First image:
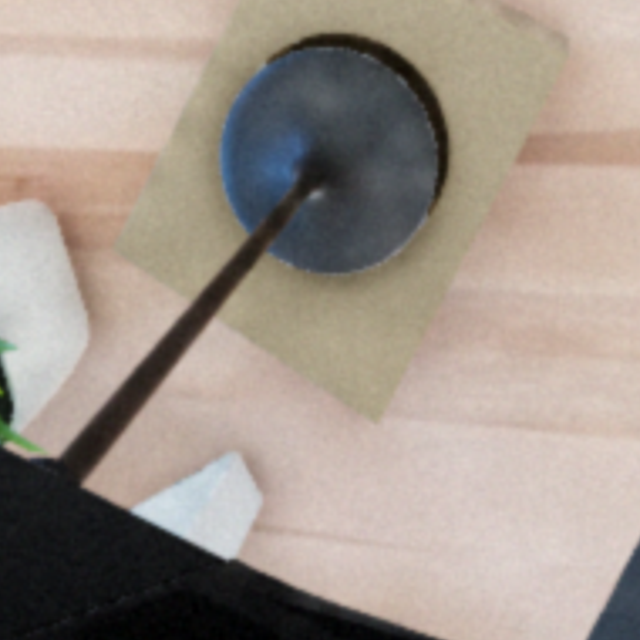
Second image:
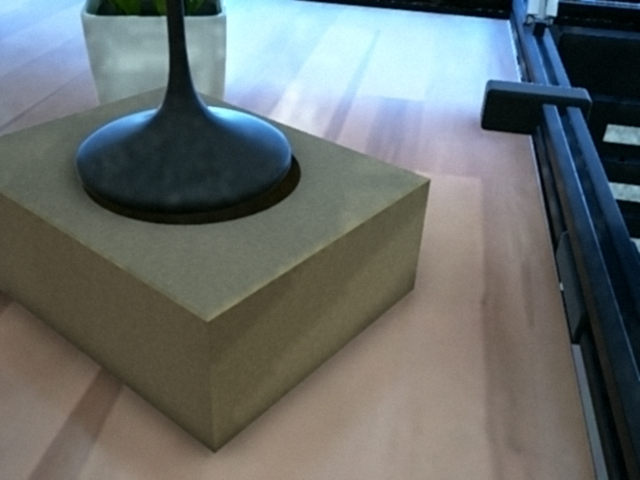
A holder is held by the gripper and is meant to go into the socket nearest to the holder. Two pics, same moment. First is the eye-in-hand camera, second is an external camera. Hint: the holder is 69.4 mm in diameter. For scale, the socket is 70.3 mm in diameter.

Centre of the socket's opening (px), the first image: [338, 145]
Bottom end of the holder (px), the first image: [328, 157]
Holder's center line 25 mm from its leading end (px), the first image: [310, 178]
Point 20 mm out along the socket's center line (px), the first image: [324, 160]
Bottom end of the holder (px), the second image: [186, 161]
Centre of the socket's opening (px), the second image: [194, 169]
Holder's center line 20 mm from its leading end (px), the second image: [182, 104]
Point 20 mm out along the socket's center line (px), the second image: [190, 112]
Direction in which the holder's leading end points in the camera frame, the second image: [-0.04, 0.83, 0.55]
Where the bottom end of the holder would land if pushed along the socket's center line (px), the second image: [186, 164]
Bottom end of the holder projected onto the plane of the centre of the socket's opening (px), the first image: [329, 156]
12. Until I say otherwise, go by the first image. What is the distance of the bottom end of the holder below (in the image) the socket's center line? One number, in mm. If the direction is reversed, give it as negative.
4
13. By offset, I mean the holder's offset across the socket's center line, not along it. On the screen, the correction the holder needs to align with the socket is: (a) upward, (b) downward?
(a) upward
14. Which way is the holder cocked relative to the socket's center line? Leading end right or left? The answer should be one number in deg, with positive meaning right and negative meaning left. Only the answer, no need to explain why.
-1
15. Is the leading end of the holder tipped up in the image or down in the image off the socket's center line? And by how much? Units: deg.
0 degrees
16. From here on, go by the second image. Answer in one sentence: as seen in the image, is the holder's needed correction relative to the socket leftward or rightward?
Its needed correction is rightward.
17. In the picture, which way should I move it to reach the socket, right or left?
right
